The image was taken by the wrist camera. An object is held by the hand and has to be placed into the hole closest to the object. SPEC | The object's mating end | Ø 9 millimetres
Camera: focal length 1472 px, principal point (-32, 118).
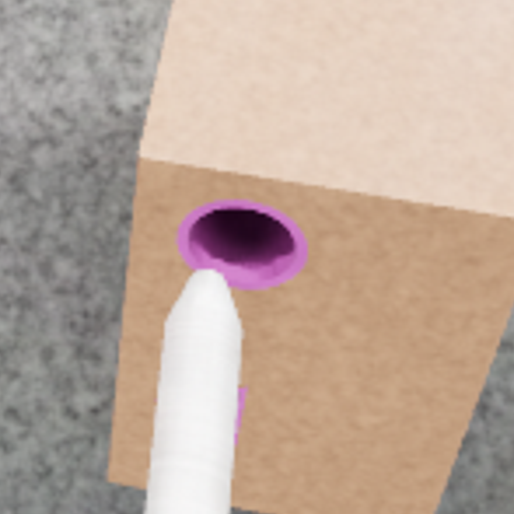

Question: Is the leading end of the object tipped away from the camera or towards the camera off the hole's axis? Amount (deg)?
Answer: towards, 11 deg
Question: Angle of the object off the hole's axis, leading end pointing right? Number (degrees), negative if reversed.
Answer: -3
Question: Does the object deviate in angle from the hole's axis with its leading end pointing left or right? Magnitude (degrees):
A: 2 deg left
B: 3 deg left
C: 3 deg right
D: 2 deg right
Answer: B
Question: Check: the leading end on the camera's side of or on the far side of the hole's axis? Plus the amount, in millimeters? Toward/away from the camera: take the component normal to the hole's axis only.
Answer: camera's side, 7.6 mm
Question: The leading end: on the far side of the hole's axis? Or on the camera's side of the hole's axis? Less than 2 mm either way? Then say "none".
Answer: camera's side
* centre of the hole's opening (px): (241, 245)
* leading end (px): (208, 276)
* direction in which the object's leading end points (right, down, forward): [0.17, -0.80, 0.57]
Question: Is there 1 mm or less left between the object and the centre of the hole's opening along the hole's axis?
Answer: no
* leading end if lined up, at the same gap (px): (230, 321)
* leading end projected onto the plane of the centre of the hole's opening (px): (220, 201)
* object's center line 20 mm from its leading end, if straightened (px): (186, 409)
